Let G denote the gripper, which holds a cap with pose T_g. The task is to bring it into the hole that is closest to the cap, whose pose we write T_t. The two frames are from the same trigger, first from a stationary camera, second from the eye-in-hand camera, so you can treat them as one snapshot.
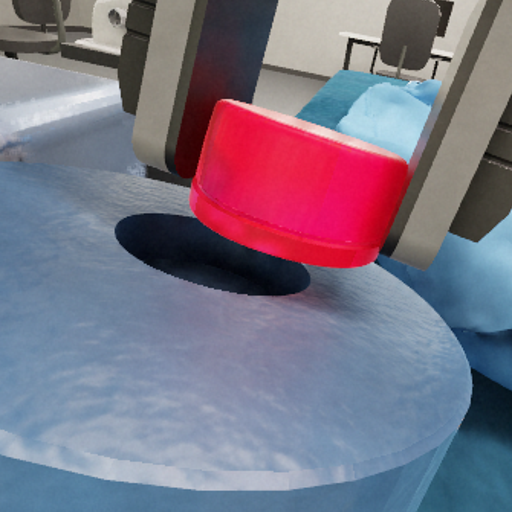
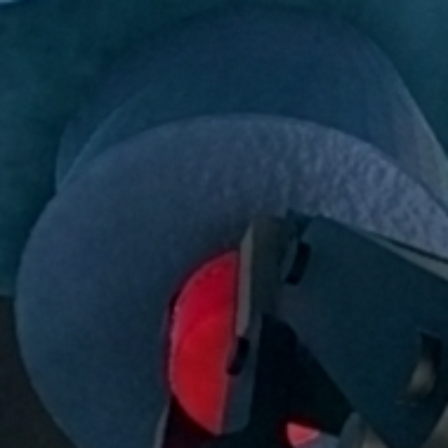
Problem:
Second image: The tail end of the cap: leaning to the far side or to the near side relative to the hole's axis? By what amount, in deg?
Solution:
Far side, 2°
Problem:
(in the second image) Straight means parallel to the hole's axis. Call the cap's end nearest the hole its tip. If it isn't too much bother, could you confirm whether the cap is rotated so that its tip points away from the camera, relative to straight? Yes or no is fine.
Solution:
No
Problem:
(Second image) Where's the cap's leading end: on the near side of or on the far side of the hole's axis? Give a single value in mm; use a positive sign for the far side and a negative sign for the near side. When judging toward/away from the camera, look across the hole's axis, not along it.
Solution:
-9.0
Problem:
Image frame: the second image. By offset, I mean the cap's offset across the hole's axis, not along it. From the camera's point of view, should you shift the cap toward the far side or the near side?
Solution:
The far side
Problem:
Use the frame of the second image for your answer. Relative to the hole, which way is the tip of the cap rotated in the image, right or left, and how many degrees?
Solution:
Left, 5 degrees
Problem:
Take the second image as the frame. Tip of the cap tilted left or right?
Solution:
Left
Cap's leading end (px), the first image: [286, 223]
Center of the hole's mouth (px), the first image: [220, 249]
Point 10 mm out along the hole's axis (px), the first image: [238, 195]
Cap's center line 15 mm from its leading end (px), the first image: [314, 135]
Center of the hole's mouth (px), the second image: [248, 341]
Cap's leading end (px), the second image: [262, 325]
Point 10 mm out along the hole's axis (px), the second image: [242, 371]
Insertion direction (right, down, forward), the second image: [0.14, -0.26, 0.96]
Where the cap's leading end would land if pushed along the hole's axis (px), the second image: [266, 301]
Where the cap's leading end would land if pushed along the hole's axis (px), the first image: [270, 269]
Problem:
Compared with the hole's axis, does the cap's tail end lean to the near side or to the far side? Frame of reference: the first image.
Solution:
Near side
